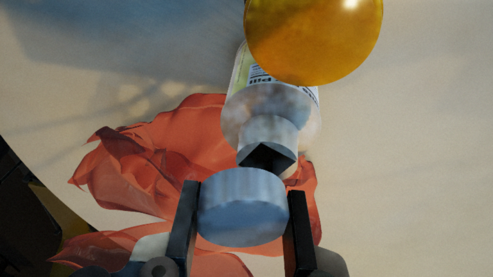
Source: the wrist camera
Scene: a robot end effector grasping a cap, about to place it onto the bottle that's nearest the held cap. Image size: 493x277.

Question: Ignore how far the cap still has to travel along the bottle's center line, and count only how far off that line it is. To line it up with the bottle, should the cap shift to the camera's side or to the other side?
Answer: the other side
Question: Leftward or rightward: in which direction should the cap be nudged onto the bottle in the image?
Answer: Rightward
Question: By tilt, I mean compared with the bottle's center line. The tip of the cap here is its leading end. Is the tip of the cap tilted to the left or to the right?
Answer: The tip is tilted to the left.
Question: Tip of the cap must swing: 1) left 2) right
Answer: 2
